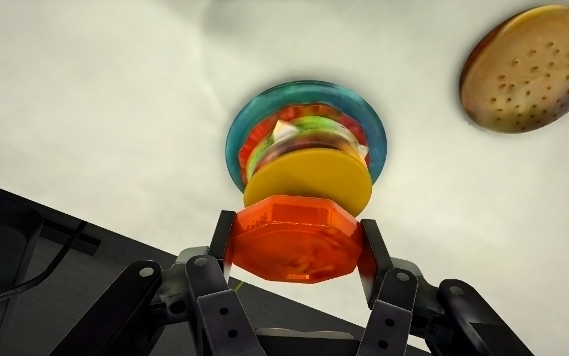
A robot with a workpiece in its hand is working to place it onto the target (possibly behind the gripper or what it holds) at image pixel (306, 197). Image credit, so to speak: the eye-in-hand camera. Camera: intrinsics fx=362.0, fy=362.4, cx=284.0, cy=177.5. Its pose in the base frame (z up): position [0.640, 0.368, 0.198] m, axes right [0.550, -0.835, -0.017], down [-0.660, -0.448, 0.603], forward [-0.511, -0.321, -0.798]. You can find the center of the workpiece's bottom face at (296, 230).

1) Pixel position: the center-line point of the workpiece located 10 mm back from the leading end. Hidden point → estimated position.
(295, 248)

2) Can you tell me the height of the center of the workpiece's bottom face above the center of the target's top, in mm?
21.0 mm

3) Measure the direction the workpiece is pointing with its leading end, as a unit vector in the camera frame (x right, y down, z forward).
[0.05, -0.78, 0.62]

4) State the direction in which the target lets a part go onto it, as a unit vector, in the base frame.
[0.00, 0.00, -1.00]

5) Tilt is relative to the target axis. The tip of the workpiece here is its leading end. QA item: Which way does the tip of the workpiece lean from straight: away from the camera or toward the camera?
The tip leans 14.4° toward the camera.

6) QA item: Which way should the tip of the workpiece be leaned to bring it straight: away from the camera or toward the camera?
The tip should be leaned 14.4° away from the camera.

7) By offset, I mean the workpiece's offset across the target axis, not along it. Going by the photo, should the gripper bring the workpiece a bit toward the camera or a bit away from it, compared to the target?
A bit toward the camera, 3.9 mm.

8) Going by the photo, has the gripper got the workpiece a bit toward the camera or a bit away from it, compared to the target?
A bit away from the camera, 3.9 mm.

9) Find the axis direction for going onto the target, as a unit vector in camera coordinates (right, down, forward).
[0.02, -0.60, 0.80]

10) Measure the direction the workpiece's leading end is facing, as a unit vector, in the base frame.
[0.23, 0.11, -0.97]

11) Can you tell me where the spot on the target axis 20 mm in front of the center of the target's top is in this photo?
(307, 223)

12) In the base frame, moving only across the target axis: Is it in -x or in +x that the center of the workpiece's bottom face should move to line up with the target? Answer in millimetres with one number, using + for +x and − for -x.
6.7

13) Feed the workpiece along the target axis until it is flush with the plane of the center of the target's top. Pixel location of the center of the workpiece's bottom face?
(295, 203)

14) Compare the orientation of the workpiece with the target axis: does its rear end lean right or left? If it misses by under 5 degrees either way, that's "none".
none

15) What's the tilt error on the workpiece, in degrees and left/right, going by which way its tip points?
2.5° right

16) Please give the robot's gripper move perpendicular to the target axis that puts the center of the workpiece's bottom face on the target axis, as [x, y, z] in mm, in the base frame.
[6.7, -2.4, 0.0]

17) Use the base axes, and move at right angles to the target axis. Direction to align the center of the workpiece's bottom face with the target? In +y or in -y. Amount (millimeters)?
-y, 2.4 mm

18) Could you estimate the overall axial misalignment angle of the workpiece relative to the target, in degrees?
14.6 degrees
